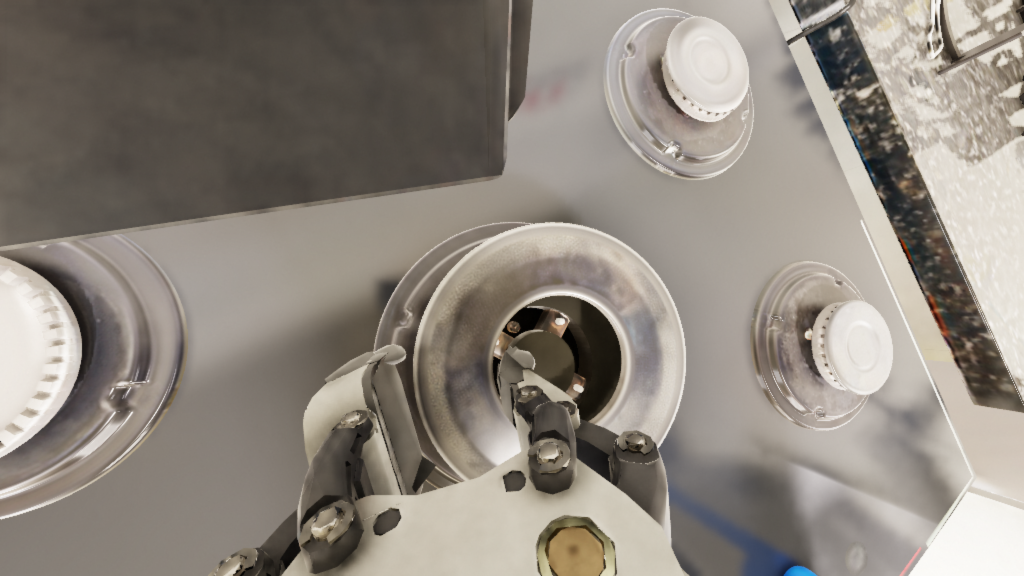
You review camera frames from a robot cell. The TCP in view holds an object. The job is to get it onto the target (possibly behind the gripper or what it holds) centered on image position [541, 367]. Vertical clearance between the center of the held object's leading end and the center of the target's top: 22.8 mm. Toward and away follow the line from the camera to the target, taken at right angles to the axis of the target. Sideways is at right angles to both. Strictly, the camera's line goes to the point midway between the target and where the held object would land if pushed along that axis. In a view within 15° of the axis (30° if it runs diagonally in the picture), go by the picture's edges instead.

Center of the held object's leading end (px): [558, 362]
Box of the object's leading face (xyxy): [413, 223, 683, 505]
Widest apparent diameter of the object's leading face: 284 px
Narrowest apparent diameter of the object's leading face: 267 px
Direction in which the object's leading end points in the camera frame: [-0.18, 0.03, 0.98]
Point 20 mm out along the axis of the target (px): [555, 373]

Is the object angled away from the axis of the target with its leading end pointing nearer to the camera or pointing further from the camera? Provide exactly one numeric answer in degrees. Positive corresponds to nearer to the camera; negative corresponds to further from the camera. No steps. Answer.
-3

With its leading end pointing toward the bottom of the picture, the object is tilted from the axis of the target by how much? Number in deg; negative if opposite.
-5
